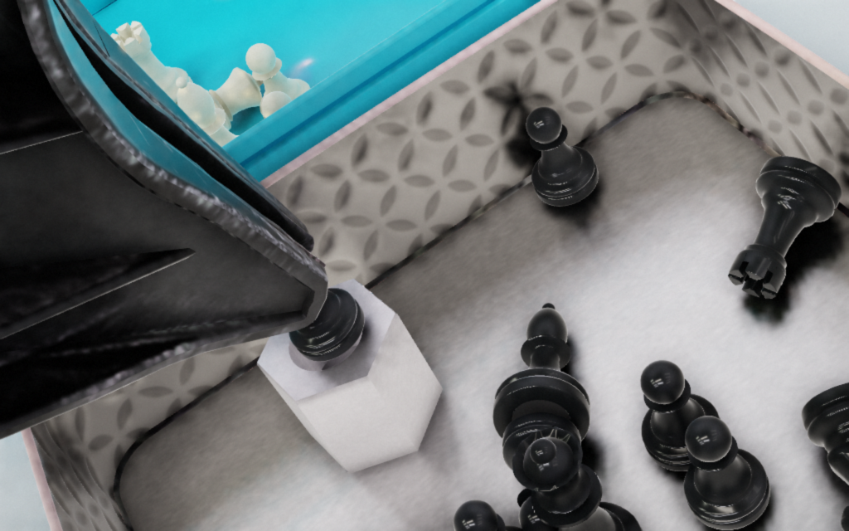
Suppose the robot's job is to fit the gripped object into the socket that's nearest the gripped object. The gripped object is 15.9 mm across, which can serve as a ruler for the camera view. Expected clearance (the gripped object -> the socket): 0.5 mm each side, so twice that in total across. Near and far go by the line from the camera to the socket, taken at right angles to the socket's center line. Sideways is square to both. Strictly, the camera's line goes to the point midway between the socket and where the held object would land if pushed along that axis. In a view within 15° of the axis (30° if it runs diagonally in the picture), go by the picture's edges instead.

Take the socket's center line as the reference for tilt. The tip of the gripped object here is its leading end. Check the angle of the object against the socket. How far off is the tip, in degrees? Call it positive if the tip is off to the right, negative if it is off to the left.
+4°

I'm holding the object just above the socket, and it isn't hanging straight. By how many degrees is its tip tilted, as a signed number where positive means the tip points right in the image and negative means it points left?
4°

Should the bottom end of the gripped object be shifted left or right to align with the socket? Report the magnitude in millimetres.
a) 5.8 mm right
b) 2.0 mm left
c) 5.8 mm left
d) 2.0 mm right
b
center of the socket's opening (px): [325, 337]
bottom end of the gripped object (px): [331, 330]
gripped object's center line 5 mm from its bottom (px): [320, 317]
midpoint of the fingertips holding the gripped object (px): [315, 243]
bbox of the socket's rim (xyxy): [289, 305, 362, 371]
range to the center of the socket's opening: 28.4 cm
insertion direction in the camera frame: [0.35, 0.62, 0.71]
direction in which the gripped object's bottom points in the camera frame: [0.42, 0.59, 0.69]
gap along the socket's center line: 1.6 mm
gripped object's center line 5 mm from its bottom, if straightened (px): [322, 316]
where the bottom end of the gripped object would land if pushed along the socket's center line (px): [334, 335]
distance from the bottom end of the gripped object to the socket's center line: 2.2 mm
